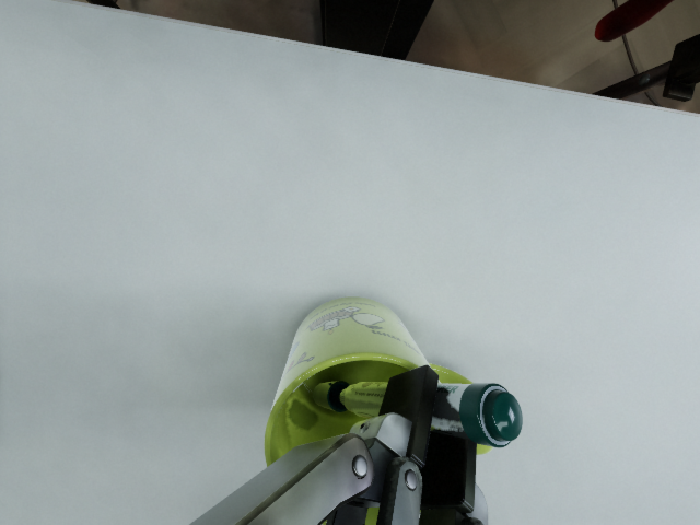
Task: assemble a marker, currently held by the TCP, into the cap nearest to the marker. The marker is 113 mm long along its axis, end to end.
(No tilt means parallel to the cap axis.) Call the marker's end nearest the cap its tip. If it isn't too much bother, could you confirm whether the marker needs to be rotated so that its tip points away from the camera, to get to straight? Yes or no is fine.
Yes
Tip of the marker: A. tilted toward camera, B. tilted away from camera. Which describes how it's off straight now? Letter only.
A
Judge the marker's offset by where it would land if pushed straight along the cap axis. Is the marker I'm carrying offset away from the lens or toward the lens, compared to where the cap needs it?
It's offset toward the lens.
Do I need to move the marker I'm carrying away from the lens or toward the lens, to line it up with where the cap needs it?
I need to move it away from the lens.
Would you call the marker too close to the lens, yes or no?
Yes
